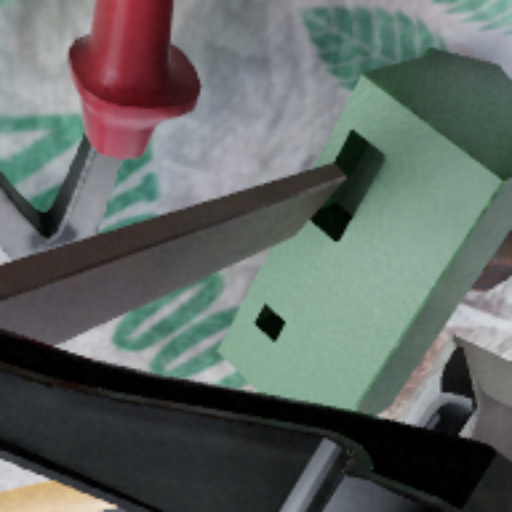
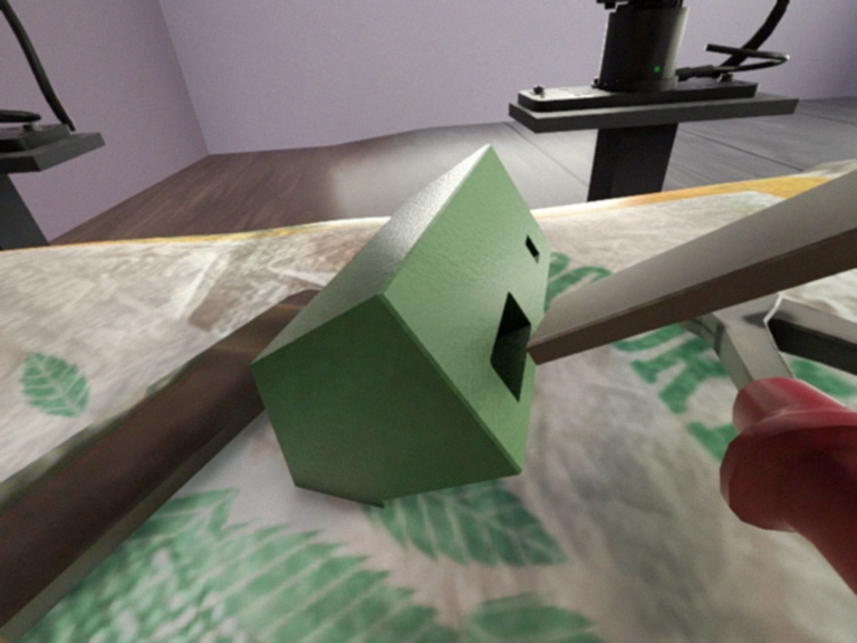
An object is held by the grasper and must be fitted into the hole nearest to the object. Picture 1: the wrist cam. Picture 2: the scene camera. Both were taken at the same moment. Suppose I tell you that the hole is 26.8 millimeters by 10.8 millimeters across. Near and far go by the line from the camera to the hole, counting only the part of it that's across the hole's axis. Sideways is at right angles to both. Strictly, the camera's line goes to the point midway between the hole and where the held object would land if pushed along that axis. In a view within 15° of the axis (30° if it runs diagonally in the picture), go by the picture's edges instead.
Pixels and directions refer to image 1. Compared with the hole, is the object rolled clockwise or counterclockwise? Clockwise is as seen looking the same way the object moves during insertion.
clockwise
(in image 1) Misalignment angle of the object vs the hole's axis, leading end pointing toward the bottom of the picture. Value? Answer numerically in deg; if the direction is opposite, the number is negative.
+1
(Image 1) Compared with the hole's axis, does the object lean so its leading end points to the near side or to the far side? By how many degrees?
11 deg to the far side
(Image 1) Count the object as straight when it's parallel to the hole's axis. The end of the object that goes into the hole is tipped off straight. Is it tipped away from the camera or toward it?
away
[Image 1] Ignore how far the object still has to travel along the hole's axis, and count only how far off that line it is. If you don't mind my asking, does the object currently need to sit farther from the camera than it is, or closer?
closer
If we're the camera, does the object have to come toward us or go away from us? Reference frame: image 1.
toward us
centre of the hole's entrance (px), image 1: x=344, y=187
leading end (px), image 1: x=313, y=200
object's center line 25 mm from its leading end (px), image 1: x=263, y=219
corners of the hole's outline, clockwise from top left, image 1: x=351, y=128, x=387, y=156, x=337, y=244, x=304, y=216
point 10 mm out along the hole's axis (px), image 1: x=320, y=197
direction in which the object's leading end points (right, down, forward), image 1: [0.49, -0.10, 0.87]
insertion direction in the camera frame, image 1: [0.63, -0.19, 0.76]
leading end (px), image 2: x=544, y=330
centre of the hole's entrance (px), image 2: x=513, y=341
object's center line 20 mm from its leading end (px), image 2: x=636, y=295
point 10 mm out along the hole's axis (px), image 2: x=557, y=324
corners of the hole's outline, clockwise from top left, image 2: x=508, y=289, x=531, y=324, x=519, y=403, x=489, y=362
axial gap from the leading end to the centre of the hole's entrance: 5.2 mm
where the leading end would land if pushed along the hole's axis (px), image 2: x=523, y=338
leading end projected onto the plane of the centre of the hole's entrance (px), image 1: x=326, y=195
